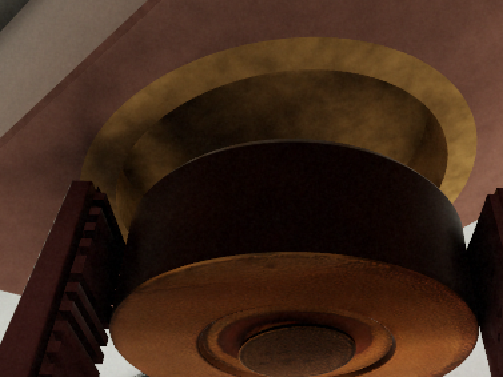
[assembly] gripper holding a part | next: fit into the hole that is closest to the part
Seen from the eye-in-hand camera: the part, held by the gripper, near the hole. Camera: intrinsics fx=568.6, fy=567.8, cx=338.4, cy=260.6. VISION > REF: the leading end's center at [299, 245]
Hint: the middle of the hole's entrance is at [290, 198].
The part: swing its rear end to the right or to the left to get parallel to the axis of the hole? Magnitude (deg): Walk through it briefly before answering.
Leading end at [299, 245]
30 mm back along its center line: [297, 357]
If it were straight, that would be at [323, 357]
The difference has a component of 25.1 px to the left
At about 4.48 px/mm, that's 25.1 / 4.48 = 5.6 mm
Its rear end leans asin(5.6 / 30) = 11° that way, so its leading end points to the right
=> 11 degrees right

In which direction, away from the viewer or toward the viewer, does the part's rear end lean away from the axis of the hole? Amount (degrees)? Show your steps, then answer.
If it were straight, the part would be seen about 59° from end-on
It's seen about 56° from end-on
Its rear end leans 59 - 56 = 3° toward the viewer, so its leading end points away from the viewer
=> 3 degrees toward

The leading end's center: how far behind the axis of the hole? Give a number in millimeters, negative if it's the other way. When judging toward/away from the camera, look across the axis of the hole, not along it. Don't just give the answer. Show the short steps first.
Leading end at [299, 245], hole at [290, 198]
Gap along the axis ≈ 14.9 mm
Pushed straight in, it lands at [289, 198]
Its miss has a component of 0.7 px toward the viewer
Scale that way ≈ 2.24 px/mm
Offset = 0.7 / 2.24 = 0.3 mm
=> -0.3
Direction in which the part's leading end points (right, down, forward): [-0.02, -0.85, 0.53]
